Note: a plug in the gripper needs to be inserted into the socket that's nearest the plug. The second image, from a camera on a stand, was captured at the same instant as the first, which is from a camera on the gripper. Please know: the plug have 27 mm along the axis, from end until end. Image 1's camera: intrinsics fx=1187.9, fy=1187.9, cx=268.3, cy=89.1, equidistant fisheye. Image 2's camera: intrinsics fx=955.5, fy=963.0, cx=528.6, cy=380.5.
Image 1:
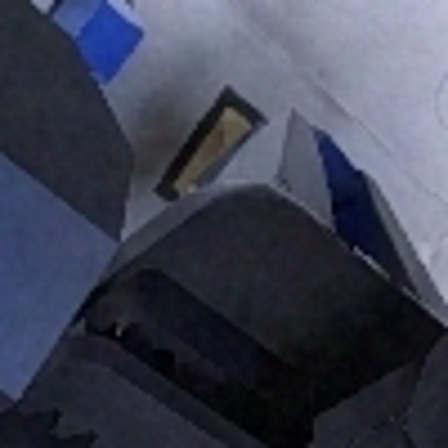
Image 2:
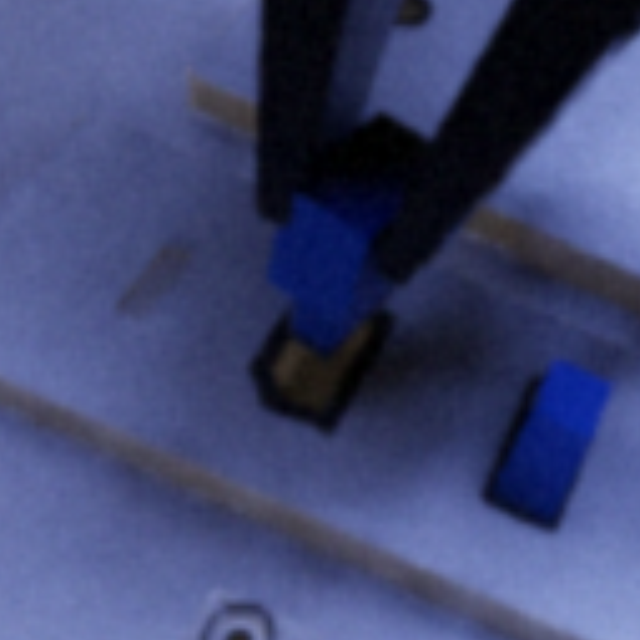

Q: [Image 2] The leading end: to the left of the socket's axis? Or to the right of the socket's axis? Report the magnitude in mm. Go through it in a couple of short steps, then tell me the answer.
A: Leading end at (336, 313), socket at (321, 352)
Gap along the axis ≈ 10.5 mm
Pushed straight in, it lands at (332, 353)
Its miss has a component of 10.7 px to the right
Scale that way ≈ 6.73 px/mm
Offset = 10.7 / 6.73 = 1.6 mm
=> right, 1.6 mm
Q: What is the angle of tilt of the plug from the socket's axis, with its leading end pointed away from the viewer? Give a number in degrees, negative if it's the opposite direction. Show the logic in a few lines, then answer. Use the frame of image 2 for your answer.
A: If it were straight, the plug would be seen about 35° from end-on
It's seen about 43° from end-on
Its rear end leans 43 - 35 = 8° away from the viewer, so its leading end points toward the viewer
=> -8
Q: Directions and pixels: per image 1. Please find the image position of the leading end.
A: (239, 166)
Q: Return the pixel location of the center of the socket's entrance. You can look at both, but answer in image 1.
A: (218, 161)
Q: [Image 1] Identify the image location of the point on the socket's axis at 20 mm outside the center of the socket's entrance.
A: (274, 176)
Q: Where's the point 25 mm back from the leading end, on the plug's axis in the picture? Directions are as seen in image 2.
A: (373, 180)
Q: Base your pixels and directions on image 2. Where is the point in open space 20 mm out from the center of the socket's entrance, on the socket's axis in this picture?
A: (329, 272)
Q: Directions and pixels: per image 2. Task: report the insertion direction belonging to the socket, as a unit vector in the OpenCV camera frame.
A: [-0.23, 0.51, 0.83]
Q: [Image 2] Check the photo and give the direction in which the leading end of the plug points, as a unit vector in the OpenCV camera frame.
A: [-0.33, 0.60, 0.73]
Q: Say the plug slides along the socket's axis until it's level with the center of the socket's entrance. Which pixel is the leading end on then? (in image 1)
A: (210, 159)
